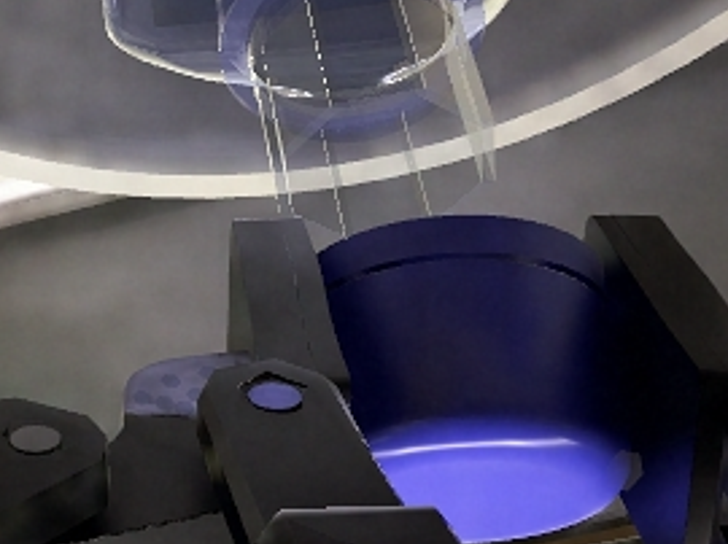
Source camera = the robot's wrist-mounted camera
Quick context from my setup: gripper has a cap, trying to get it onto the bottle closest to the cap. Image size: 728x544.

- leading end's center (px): (443, 290)
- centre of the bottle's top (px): (384, 170)
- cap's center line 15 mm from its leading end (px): (458, 427)
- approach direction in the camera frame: [-0.06, -0.72, 0.69]
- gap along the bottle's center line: 19.0 mm
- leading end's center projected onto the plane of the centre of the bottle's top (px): (407, 155)
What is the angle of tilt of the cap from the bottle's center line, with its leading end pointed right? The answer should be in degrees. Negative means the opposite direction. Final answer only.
+7.7
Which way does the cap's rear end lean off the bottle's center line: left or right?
left
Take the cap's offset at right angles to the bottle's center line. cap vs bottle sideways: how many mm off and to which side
2.9 mm, right
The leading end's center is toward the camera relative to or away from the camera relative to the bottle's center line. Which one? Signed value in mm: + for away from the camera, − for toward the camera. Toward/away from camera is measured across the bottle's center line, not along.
-1.6
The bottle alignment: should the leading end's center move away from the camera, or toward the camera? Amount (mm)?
1.6 mm away
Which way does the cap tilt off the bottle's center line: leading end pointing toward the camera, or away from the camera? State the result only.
toward
